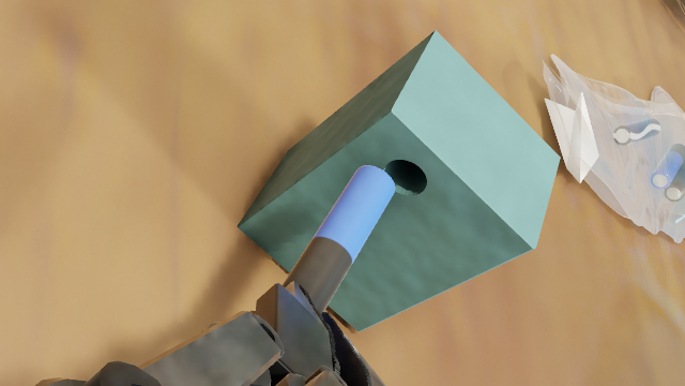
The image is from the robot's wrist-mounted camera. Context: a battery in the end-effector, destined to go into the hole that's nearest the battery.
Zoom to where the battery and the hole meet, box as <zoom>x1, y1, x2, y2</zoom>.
<zoom>250, 60, 490, 300</zoom>
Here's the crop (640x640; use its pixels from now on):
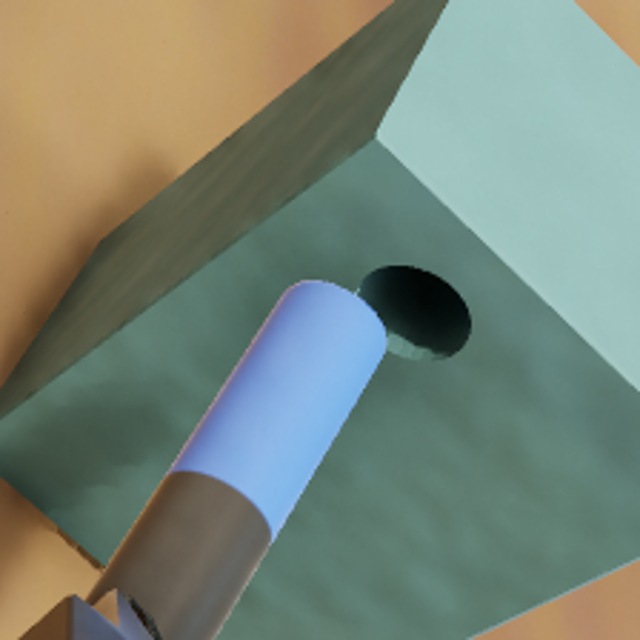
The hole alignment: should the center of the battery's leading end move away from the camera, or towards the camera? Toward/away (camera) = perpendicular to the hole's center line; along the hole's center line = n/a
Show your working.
Leading end at (340, 313), hole at (412, 314)
Gap along the axis ≈ 7.9 mm
Pushed straight in, it lands at (368, 259)
Its miss has a component of 29.1 px towards the camera
Scale that way ≈ 7.96 px/mm
Offset = 29.1 / 7.96 = 3.7 mm
Final answer: away
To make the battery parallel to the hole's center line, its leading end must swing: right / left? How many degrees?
4 deg left
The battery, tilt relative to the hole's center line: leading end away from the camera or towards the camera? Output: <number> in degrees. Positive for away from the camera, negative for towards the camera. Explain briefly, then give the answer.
Leading end at (340, 313)
30 mm back along its center line: (183, 565)
If it were straight, that would be at (217, 548)
The difference has a component of 33.8 px away from the camera
At about 7.77 px/mm, that's 33.8 / 7.77 = 4.4 mm
Its tail end leans asin(4.4 / 30) = 8° that way, so its leading end points towards the camera
Final answer: -8
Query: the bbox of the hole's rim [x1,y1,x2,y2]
[354, 265, 471, 361]
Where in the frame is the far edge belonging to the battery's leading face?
(326, 344)
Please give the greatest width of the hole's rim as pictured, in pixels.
122
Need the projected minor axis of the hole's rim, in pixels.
88
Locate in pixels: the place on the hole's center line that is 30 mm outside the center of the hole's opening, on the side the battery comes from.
(303, 539)
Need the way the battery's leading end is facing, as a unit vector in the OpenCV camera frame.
[0.45, -0.69, 0.57]
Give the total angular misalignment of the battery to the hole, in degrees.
9
